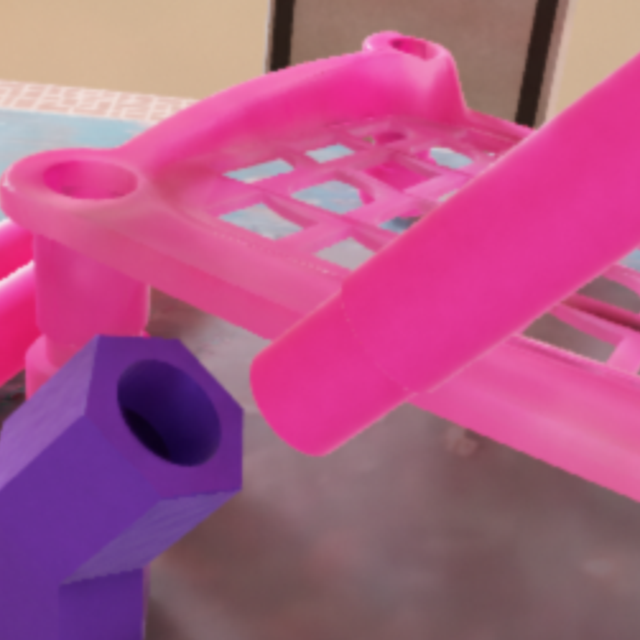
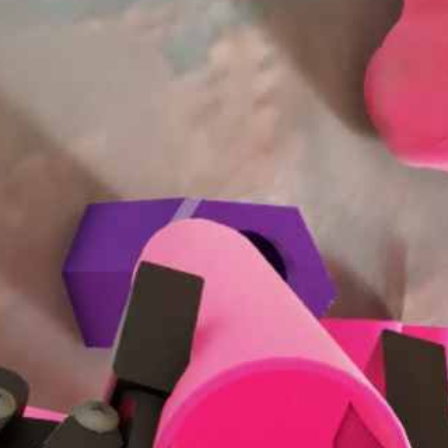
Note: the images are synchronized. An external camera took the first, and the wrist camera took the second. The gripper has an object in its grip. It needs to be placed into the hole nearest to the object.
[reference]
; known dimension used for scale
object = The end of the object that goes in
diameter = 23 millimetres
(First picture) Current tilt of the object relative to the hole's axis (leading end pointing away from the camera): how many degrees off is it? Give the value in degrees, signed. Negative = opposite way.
-4

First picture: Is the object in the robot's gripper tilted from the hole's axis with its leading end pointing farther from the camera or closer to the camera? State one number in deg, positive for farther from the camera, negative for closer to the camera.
-4

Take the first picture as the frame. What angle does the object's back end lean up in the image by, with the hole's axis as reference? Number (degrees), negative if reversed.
-3

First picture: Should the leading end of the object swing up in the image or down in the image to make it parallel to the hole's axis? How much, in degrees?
Down, 3 degrees
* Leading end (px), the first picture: (292, 404)
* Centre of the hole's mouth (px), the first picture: (171, 411)
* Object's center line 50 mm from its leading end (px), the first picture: (502, 250)
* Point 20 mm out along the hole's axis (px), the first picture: (236, 354)
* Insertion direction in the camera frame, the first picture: [-0.72, 0.60, 0.34]
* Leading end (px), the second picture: (194, 275)
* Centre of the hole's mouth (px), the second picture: (243, 286)
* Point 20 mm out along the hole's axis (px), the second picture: (257, 293)
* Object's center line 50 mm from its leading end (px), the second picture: (209, 311)
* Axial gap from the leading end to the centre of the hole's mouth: 2.4 cm
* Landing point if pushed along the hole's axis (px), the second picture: (181, 268)
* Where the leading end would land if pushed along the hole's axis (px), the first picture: (212, 469)

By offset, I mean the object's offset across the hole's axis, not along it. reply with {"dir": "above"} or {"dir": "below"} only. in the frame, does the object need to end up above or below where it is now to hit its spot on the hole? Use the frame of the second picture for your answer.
{"dir": "below"}

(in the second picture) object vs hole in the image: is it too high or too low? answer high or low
high
